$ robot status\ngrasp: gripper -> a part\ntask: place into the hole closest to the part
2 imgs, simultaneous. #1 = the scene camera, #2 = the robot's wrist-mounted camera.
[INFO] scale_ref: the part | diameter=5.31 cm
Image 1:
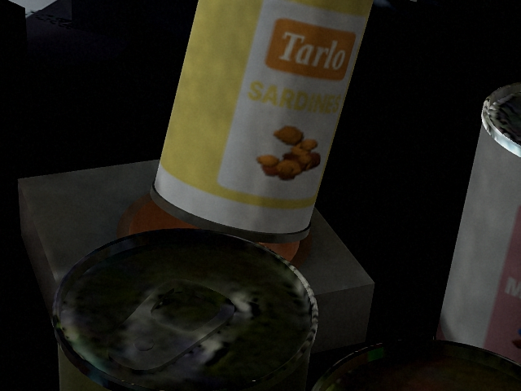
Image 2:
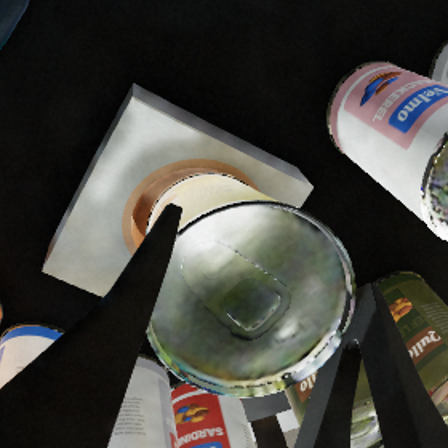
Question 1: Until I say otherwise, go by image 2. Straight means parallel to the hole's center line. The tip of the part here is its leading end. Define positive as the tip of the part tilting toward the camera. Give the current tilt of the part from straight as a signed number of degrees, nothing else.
-19
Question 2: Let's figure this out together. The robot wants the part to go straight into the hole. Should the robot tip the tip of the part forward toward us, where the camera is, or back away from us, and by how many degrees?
Forward toward us, 19 degrees.
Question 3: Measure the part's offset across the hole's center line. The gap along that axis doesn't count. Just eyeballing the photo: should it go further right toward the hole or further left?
It should go further left.
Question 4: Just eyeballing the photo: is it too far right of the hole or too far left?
It's too far right.
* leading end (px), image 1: (230, 210)
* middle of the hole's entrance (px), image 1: (214, 232)
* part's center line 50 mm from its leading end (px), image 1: (269, 62)
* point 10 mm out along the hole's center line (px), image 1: (216, 207)
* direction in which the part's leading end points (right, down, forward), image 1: [-0.25, 0.93, 0.27]
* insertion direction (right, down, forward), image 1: [-0.07, 0.84, 0.54]
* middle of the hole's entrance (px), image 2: (195, 226)
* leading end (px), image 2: (209, 234)
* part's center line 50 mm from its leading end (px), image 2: (228, 266)
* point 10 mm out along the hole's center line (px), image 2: (198, 237)
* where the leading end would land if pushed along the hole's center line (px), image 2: (205, 222)
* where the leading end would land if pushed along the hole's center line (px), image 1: (228, 236)
